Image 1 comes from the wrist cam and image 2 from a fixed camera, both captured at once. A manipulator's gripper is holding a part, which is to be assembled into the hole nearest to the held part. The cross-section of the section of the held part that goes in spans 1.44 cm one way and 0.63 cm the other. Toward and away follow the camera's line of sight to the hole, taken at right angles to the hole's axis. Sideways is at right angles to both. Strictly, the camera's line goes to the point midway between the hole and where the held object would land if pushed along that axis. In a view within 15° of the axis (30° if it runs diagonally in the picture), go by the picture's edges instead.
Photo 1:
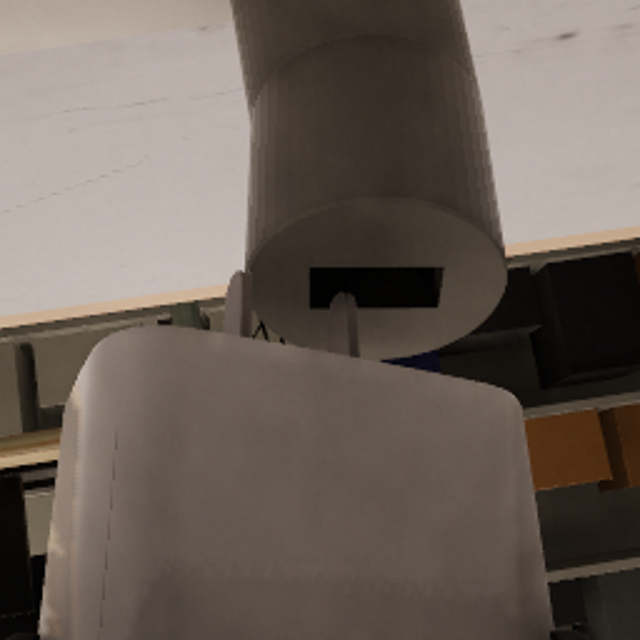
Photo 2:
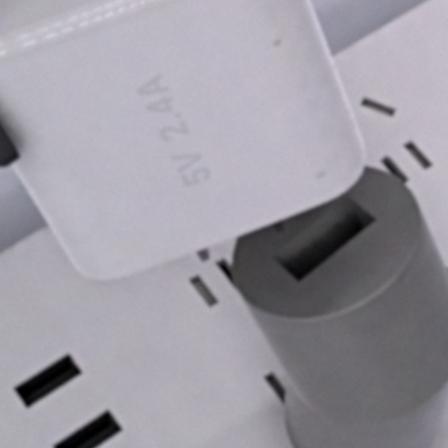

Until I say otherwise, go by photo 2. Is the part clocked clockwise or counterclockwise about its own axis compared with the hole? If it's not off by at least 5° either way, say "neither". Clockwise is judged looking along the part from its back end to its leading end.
clockwise
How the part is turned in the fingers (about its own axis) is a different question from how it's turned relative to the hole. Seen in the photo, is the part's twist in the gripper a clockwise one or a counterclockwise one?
It's a clockwise twist.
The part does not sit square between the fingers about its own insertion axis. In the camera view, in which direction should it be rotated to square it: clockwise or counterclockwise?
Counterclockwise
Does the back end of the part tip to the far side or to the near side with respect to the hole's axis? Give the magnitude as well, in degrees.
near side, 4°
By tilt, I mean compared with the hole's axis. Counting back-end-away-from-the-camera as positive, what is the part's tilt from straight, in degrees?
-4 degrees
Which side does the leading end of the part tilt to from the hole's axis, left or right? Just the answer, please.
left
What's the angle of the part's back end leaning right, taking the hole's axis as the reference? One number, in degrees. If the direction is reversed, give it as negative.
2
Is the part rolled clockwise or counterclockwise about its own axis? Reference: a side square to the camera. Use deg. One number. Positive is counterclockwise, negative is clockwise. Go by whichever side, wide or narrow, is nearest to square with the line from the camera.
-8
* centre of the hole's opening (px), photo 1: (374, 288)
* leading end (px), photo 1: (289, 285)
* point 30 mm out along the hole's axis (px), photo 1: (386, 506)
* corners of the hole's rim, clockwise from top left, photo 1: (308, 267), (444, 266), (438, 308), (309, 308)
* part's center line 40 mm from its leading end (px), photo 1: (294, 625)
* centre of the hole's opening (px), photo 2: (323, 238)
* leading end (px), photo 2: (242, 240)
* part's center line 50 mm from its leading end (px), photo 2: (138, 27)
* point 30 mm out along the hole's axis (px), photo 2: (260, 113)
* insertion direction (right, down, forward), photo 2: [0.31, 0.72, 0.62]
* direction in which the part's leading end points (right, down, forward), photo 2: [0.25, 0.69, 0.68]
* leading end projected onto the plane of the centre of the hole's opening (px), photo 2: (252, 258)
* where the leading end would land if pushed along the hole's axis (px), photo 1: (290, 255)
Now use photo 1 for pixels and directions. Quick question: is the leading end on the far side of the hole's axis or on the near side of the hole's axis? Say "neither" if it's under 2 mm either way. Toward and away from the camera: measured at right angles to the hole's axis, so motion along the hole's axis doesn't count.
near side
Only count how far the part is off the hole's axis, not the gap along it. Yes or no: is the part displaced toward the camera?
Yes
